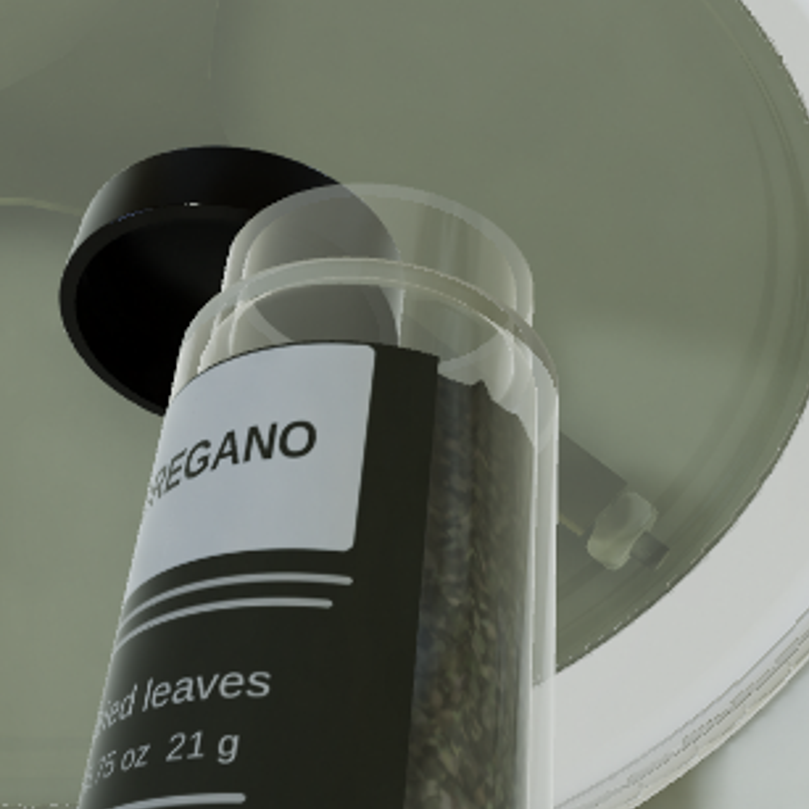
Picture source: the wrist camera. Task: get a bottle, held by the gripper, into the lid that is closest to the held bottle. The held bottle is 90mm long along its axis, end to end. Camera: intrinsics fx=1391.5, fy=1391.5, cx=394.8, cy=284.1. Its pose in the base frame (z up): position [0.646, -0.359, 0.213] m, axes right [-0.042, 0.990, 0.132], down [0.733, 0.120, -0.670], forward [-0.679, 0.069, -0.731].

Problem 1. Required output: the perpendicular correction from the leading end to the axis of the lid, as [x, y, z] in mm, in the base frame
[-0.7, -18.4, -15.3]
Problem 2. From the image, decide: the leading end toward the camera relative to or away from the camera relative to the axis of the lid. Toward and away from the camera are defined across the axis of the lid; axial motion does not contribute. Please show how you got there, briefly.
Leading end at [379, 288], lid at [227, 331]
Gap along the axis ≈ 2.5 mm
Pushed straight in, it lands at [381, 273]
Its miss has a component of 86.1 px toward the camera
Scale that way ≈ 5.35 px/mm
Offset = 86.1 / 5.35 = 16.1 mm
Answer: toward
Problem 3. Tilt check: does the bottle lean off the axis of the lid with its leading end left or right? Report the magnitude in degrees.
2° left
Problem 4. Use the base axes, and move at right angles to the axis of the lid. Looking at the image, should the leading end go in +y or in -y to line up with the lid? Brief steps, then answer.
Move right ≈ -17.7 mm, along [0.06, 1.00, -0.05]
Move away from the camera ≈ 16.1 mm, along [0.02, -0.05, -1.00]
y: -17.7 × 1.0 + 16.1 × -0.05 = -18.5 mm
Answer: -y
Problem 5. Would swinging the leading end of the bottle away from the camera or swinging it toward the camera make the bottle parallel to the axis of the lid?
away
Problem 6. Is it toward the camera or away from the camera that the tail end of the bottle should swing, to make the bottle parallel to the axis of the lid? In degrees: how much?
5° toward
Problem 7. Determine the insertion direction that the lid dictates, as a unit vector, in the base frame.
[-1.00, 0.06, -0.02]
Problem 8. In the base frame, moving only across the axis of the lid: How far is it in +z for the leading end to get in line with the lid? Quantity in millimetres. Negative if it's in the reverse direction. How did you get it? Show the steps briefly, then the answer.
Move right ≈ -17.7 mm, along [0.06, 1.00, -0.05]
Move away from the camera ≈ 16.1 mm, along [0.02, -0.05, -1.00]
z: -17.7 × -0.05 + 16.1 × -1.0 = -15.2 mm
Answer: -15.2
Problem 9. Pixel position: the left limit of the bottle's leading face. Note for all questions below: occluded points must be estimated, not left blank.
[227, 262]
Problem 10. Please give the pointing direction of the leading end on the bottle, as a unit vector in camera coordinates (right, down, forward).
[0.08, -0.78, 0.63]
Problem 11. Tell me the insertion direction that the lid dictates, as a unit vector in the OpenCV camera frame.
[0.10, -0.71, 0.70]
